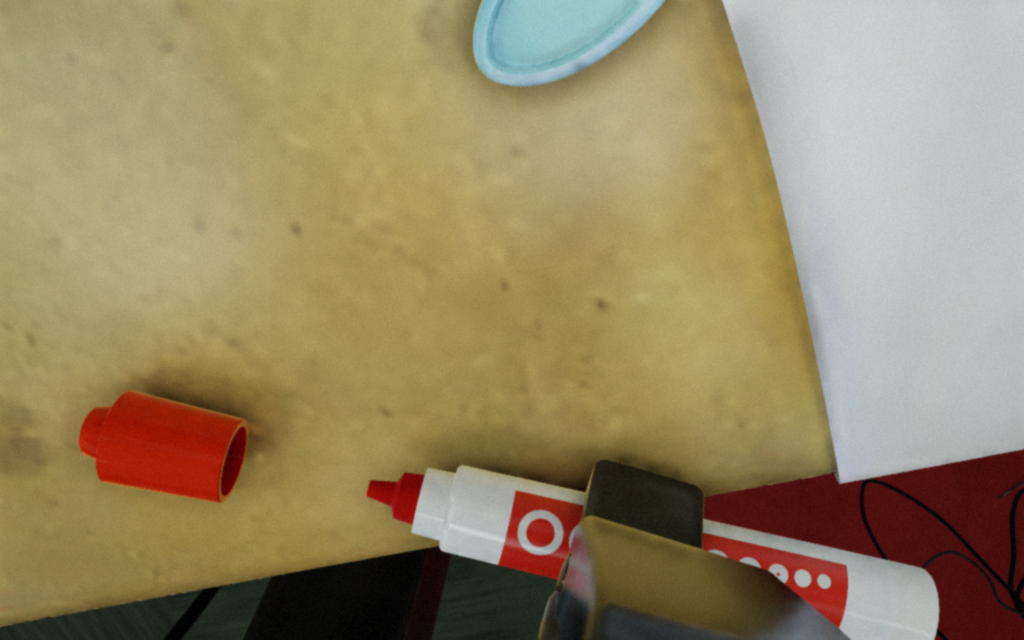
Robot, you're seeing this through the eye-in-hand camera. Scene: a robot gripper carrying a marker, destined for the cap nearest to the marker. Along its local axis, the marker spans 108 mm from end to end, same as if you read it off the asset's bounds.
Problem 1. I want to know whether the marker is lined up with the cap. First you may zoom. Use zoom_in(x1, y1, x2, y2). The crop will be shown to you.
zoom_in(160, 190, 610, 640)
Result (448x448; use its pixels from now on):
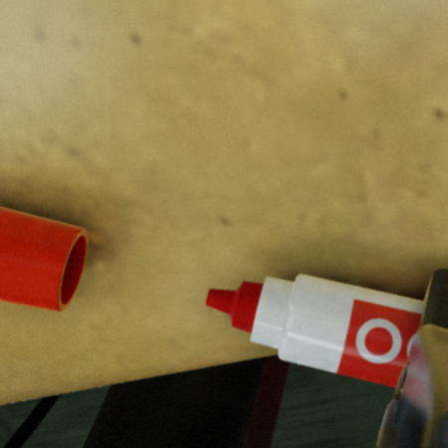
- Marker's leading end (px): [207, 296]
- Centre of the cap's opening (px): [73, 269]
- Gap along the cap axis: 27 mm
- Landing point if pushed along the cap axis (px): [71, 267]
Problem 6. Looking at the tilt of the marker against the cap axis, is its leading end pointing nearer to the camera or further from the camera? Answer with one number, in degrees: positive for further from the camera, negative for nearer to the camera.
0
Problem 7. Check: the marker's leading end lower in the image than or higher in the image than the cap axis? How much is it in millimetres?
0 mm
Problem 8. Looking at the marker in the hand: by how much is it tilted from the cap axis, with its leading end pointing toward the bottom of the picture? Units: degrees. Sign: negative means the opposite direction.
-1
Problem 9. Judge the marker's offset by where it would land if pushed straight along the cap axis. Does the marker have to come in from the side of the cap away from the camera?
No
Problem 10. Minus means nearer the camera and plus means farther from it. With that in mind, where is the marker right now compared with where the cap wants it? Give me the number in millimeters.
-2 mm
